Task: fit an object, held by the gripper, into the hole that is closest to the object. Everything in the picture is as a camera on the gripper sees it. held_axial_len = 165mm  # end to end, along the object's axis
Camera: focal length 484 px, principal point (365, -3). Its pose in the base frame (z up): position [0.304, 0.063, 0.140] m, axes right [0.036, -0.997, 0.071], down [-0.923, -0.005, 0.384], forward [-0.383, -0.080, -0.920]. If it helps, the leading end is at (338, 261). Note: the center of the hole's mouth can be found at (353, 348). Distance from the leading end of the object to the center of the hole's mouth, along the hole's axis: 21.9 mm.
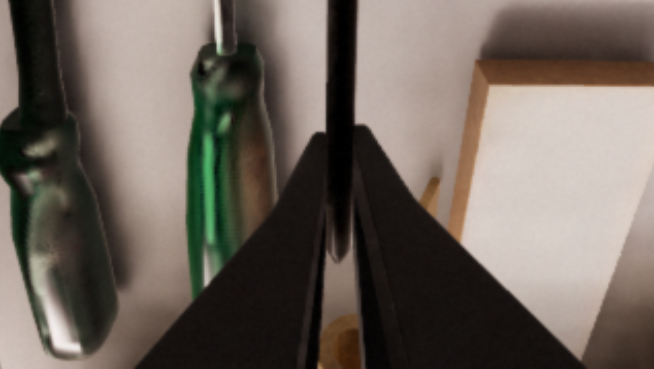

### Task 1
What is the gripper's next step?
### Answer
Swing the object's back end 5.6° to the near side, pivoting on its leading end. Move the object 4.3 mm right and 6.8 mm to the near side. Then slide it straight in.
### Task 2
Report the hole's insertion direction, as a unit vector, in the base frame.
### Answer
[-1.00, 0.00, 0.00]
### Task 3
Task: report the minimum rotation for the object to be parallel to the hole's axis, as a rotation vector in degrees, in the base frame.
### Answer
[0, -6, 0]
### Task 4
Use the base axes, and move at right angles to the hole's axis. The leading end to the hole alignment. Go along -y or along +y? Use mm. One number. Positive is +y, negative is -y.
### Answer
-3.9
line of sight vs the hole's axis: 31.5°
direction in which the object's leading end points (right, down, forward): [-0.03, 0.96, 0.29]
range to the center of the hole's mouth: 14.9 cm
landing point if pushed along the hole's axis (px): (337, 320)
